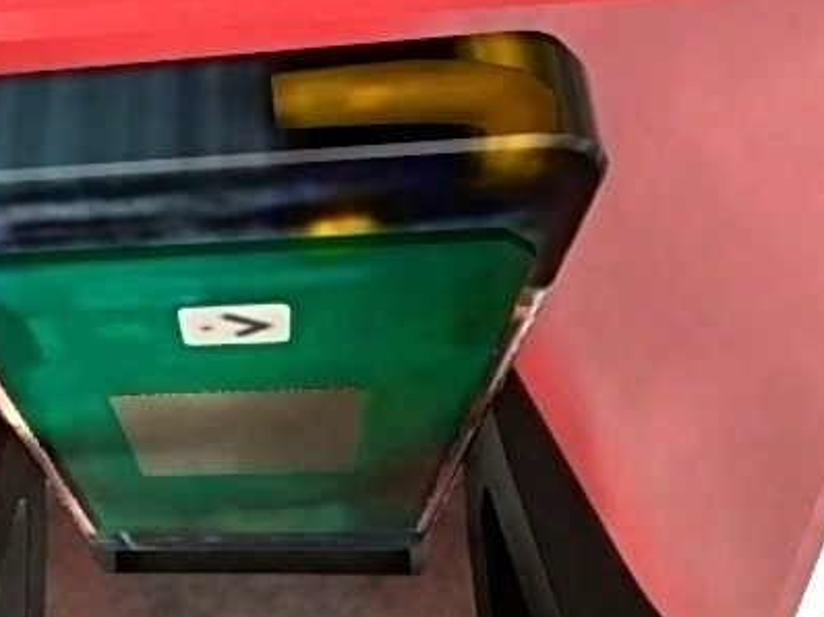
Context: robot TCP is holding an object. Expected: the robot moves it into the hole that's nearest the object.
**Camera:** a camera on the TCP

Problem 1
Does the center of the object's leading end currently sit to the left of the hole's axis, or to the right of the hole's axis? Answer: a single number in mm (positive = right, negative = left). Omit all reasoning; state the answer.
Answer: 0

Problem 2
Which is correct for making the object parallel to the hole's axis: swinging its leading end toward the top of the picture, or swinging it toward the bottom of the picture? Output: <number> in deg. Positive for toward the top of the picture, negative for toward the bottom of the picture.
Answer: 3

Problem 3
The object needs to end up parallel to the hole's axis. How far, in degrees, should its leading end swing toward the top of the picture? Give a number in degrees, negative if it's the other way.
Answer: 3

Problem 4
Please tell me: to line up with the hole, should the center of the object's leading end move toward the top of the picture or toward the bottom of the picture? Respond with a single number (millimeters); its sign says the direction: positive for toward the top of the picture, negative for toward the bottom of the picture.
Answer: 1
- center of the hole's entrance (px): (255, 524)
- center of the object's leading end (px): (253, 520)
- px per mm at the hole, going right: 5.6
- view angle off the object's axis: 16°
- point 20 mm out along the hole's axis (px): (252, 497)

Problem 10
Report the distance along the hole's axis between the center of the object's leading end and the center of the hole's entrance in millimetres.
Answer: Hard to tell from nearly end-on: about 0 to 19 mm. A look from the side would help.
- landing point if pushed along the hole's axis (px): (254, 527)
